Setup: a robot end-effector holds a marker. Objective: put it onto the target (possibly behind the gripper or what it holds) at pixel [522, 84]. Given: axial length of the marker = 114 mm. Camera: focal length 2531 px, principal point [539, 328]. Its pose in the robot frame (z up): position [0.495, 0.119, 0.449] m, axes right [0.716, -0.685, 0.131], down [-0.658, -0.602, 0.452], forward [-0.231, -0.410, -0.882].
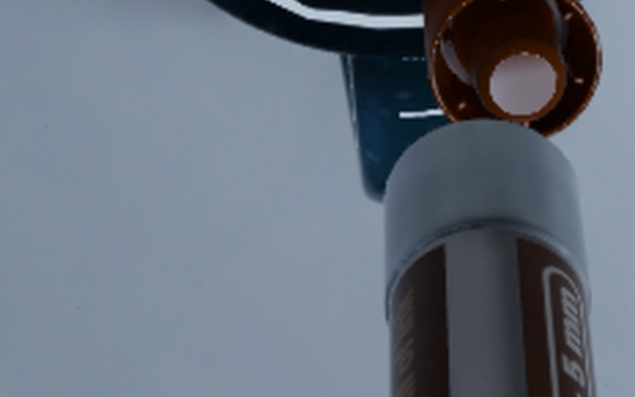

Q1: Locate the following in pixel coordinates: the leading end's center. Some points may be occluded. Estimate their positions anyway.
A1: [482, 199]
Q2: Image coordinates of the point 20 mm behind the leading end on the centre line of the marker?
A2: [489, 335]
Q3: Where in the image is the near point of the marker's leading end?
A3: [454, 120]
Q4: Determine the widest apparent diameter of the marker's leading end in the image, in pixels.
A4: 196 px
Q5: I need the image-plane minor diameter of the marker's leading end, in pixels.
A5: 159 px
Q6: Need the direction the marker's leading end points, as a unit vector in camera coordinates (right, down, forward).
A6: [-0.05, -0.62, 0.78]
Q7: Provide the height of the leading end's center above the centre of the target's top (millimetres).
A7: 25 mm
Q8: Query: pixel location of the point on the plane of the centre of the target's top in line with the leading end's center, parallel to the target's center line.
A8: [454, 96]
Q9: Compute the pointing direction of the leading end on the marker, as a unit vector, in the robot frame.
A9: [0.19, 0.09, -0.98]
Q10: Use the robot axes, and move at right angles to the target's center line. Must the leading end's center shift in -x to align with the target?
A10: no
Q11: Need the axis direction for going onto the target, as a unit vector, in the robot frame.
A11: [0.00, 0.00, -1.00]
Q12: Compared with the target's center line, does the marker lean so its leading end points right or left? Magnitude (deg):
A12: right, 7°
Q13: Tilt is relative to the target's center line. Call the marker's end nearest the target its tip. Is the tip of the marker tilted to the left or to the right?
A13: The tip is tilted to the right.
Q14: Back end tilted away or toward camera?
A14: away
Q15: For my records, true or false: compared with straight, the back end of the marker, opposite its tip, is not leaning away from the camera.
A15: False
